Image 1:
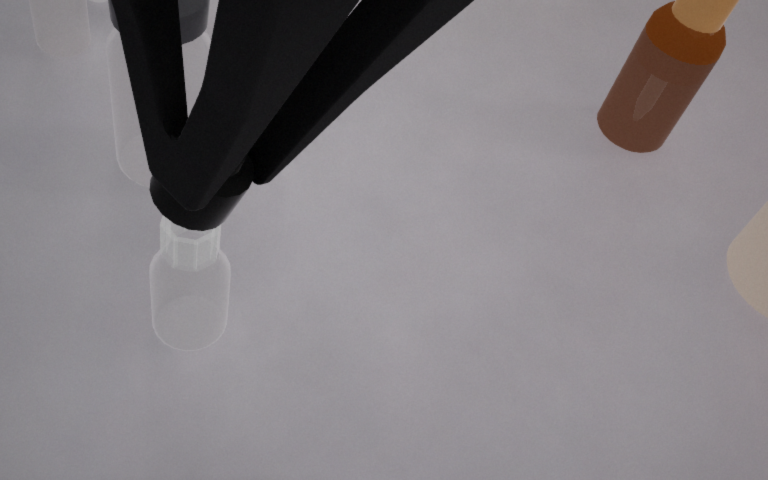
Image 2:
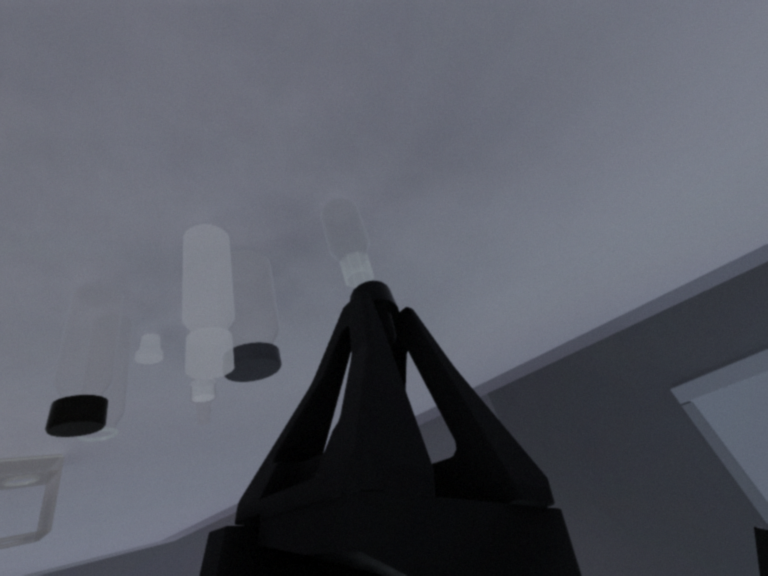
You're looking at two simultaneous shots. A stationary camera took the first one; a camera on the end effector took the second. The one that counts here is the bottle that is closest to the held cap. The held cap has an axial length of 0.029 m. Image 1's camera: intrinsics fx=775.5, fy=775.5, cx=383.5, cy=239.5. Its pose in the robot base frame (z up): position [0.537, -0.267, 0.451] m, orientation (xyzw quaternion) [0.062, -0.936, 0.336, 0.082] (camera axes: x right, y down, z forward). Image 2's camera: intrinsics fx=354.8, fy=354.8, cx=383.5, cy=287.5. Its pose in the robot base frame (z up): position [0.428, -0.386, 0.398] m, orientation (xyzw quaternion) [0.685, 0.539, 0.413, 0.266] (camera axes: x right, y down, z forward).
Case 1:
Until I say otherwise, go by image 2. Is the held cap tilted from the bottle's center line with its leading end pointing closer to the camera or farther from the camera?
Farther
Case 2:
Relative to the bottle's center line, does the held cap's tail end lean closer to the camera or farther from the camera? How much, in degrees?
Closer, 21.2°
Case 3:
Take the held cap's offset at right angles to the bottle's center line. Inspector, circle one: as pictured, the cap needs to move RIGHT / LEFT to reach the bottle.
Left
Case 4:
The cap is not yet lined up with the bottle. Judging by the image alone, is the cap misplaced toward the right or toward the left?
Toward the right
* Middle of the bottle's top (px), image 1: [191, 220]
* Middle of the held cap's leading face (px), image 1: [190, 195]
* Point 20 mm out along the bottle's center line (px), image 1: [191, 160]
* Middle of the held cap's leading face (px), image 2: [370, 297]
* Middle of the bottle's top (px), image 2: [359, 278]
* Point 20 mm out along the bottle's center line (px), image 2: [370, 316]
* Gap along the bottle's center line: 1.14 cm
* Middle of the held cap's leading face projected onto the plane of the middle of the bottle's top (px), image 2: [364, 277]
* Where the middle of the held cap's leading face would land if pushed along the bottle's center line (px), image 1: [190, 228]
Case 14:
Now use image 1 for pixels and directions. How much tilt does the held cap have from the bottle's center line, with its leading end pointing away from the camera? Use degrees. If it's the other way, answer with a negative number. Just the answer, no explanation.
+4.5
